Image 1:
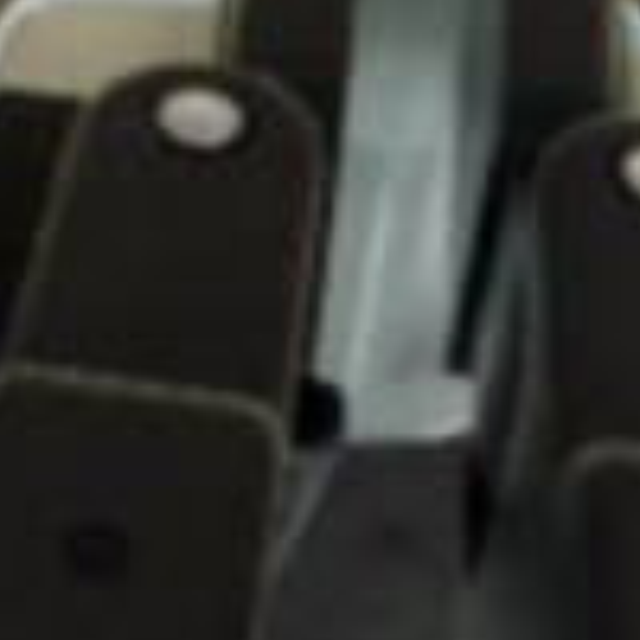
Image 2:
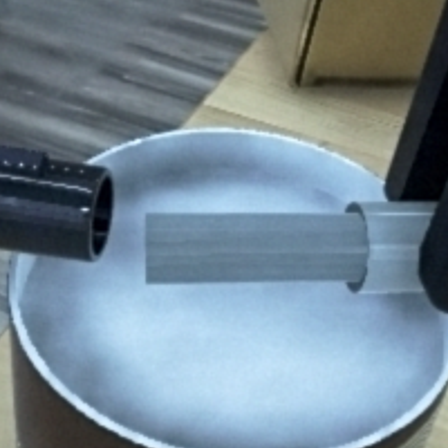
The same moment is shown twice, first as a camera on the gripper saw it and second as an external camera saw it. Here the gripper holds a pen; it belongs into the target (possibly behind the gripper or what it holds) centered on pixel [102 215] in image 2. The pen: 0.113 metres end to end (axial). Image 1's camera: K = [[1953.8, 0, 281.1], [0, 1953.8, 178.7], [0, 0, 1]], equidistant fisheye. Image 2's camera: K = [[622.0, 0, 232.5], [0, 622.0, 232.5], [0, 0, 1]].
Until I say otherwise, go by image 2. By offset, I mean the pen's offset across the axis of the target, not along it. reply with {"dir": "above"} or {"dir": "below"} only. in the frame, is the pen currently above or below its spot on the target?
{"dir": "below"}

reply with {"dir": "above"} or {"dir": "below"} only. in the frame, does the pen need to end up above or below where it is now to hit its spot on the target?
{"dir": "above"}

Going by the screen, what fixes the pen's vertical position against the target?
Bring it higher

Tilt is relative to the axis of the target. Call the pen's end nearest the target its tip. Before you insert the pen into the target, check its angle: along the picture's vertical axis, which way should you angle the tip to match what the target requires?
Up

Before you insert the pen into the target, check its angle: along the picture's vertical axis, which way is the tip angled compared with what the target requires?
Down

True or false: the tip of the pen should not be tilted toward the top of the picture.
False

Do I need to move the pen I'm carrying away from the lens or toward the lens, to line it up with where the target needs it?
I need to move it away from the lens.

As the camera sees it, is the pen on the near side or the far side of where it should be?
the near side

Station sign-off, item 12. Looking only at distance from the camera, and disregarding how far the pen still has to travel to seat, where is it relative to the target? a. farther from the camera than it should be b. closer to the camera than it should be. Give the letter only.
b

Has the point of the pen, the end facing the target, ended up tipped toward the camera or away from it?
Toward the camera
